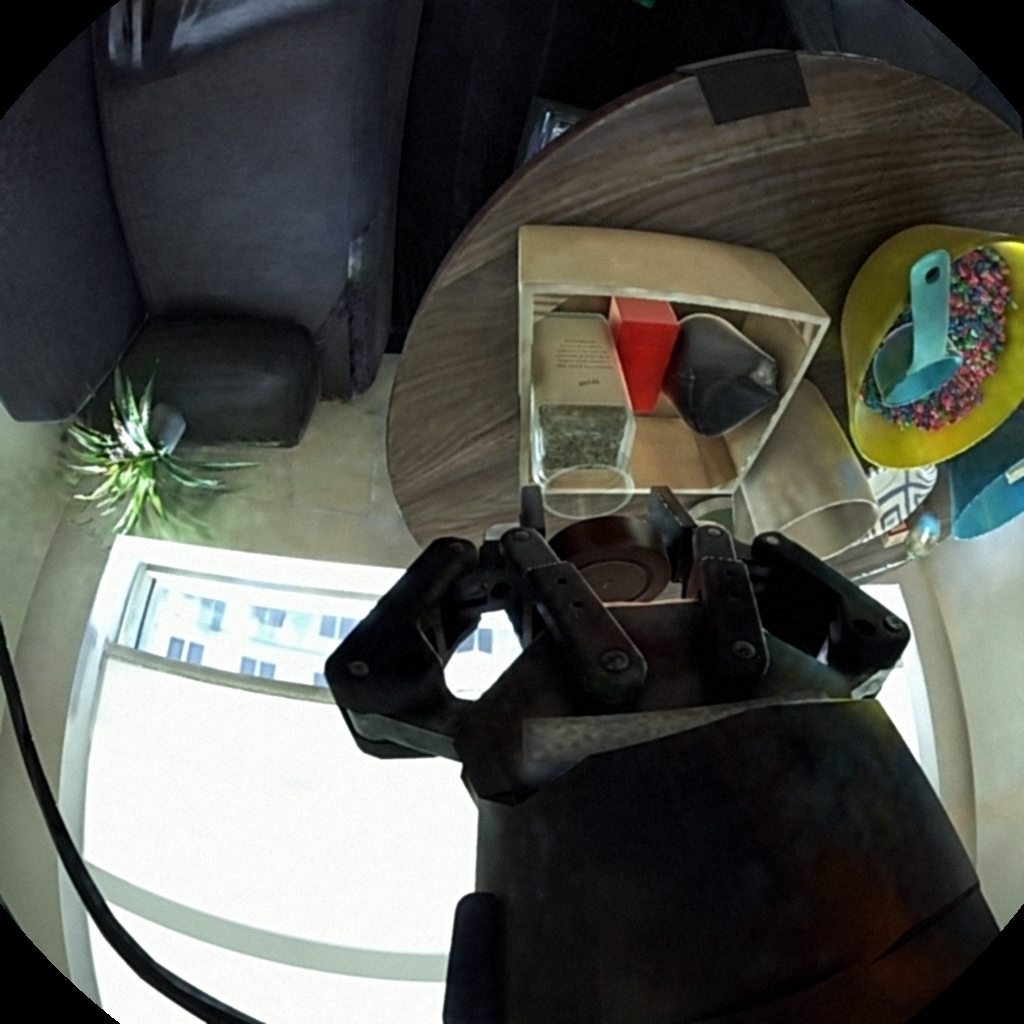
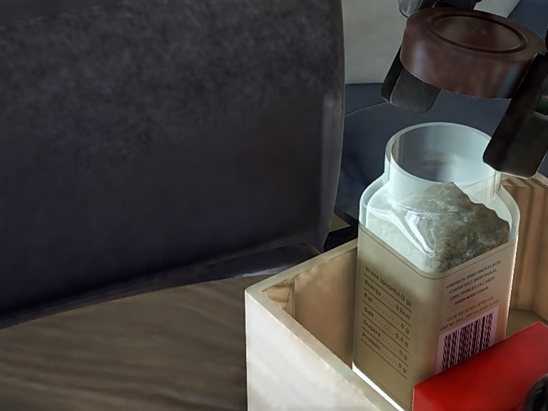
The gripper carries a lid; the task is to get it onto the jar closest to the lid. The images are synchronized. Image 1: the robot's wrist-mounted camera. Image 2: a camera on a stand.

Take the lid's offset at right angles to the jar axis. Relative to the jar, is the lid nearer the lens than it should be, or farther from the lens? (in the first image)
Nearer
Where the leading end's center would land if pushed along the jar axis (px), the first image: [594, 486]
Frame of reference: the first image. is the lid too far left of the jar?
no
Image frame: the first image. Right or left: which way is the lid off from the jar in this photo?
It's off to the right.
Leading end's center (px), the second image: [468, 69]
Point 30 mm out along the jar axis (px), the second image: [451, 72]
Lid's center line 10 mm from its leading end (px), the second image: [475, 39]
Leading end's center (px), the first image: [603, 556]
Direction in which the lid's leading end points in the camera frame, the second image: [-0.14, 0.87, 0.48]
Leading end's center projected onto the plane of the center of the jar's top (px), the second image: [460, 151]
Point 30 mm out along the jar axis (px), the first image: [594, 561]
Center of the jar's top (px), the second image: [444, 153]
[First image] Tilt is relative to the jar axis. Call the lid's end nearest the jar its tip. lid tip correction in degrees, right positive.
2
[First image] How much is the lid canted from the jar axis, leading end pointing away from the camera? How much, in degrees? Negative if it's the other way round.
10
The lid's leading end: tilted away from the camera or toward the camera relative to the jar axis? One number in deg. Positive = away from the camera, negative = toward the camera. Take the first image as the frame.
10
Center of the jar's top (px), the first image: [586, 493]
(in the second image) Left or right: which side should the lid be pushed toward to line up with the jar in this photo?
left
